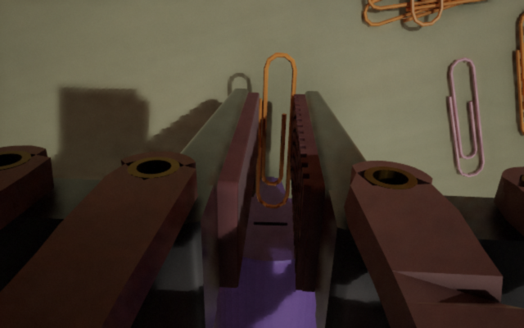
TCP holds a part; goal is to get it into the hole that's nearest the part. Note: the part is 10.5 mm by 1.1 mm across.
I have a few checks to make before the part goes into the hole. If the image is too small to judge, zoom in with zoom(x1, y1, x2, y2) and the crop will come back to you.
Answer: zoom(180, 100, 340, 260)
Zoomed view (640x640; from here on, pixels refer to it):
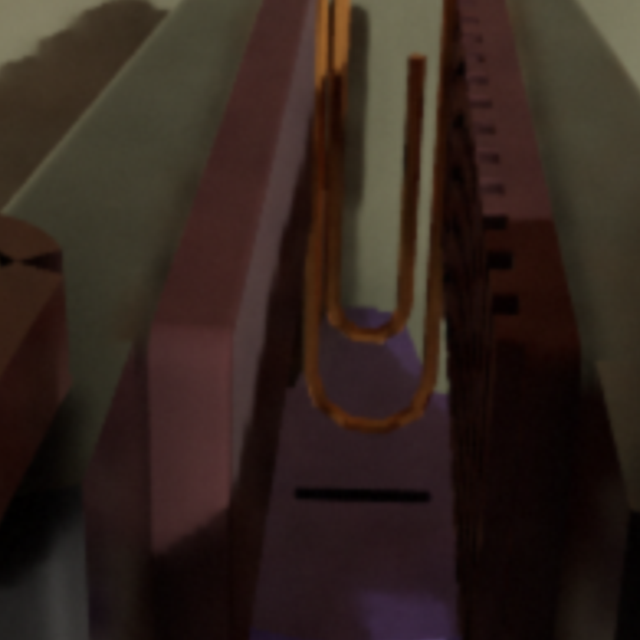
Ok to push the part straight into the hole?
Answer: No. Turn the part 6.3° counterclockwise, as seen from its tail end. Then slide it straight in.
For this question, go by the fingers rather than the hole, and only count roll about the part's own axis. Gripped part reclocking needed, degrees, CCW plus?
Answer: +5.0°
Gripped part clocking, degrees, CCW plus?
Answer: -5.0°
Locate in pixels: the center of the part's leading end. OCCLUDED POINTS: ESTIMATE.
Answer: (367,431)
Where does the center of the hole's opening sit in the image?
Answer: (362,495)
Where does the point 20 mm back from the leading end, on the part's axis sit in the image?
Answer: (377,194)
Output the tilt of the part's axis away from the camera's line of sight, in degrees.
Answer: 59.4
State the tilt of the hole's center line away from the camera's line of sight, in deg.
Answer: 58.7
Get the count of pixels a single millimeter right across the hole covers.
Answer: 12.6
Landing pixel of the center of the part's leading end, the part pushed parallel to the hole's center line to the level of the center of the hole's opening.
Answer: (365,494)
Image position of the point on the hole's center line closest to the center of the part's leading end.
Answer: (363,432)
